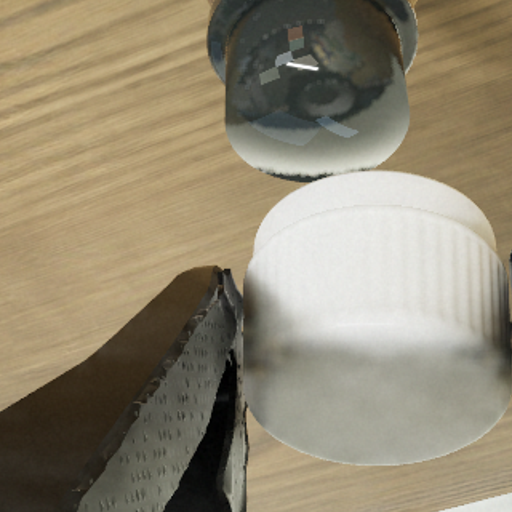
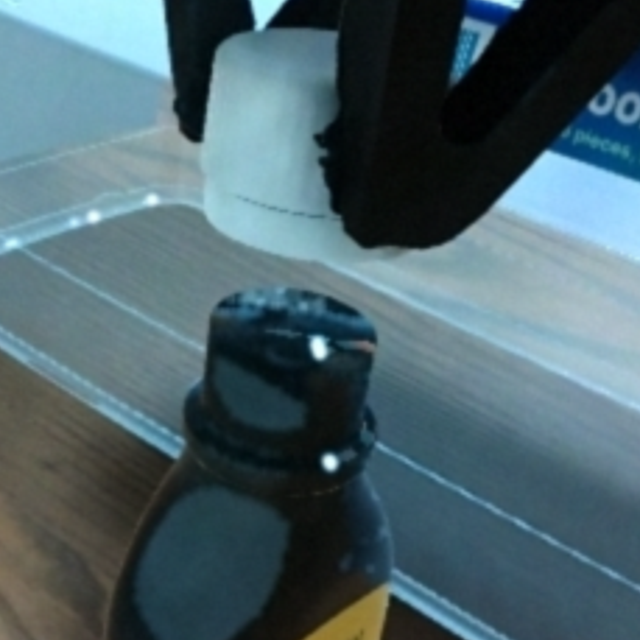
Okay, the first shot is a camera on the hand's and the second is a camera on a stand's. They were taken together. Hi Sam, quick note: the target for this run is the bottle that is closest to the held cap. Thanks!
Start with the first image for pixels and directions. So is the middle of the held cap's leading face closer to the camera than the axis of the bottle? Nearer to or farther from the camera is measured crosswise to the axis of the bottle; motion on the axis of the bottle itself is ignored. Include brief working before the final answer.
The first image: leading end at [374, 250], bottle at [317, 122]
The second image: leading end at [315, 220], bottle at [293, 327]
Let g be the gap along the axis, d the offset away from the first image's camera, and s the offset to the right in the first image
s ≈ 5.8 mm
In the first image it looks 15.8 mm out along the axis: 0.72 g + 0.7 d - 0.02 s = 15.8
In the second image it looks 14.0 mm out along the axis: 0.87 g - 0.26 d - 0.41 s = 14.0
Solving: g = 19.6 mm, d = 2.6 mm
Answer: No

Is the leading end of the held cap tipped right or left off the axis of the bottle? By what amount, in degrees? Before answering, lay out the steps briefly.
Leading end at [374, 250]
20 mm back along its center line: [377, 393]
If it were straight, that would be at [388, 395]
The difference has a component of 11.2 px left
At about 9.22 px/mm, that's 11.2 / 9.22 = 1.2 mm
Its tail end leans asin(1.2 / 20) = 3° that way, so its leading end points right
Answer: 3° right

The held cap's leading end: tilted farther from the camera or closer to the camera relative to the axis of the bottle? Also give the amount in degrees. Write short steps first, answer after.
Leading end at [374, 250]
20 mm back along its center line: [377, 393]
If it were straight, that would be at [388, 395]
The difference has a component of 2.5 px closer to the camera
At about 4.84 px/mm, that's 2.5 / 4.84 = 0.5 mm
Its tail end leans asin(0.5 / 20) = 1° that way, so its leading end points farther from the camera
Answer: 1° farther
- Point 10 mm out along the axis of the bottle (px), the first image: [321, 179]
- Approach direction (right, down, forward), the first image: [-0.05, -0.74, 0.67]
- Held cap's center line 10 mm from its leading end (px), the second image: [325, 144]
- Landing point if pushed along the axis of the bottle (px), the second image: [296, 350]
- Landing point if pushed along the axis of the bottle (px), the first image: [363, 132]

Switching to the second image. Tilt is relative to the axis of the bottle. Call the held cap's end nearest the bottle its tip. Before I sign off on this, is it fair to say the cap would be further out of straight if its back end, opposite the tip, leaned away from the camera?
Yes

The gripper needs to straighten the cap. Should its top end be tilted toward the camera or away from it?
toward

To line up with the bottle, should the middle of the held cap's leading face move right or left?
Left
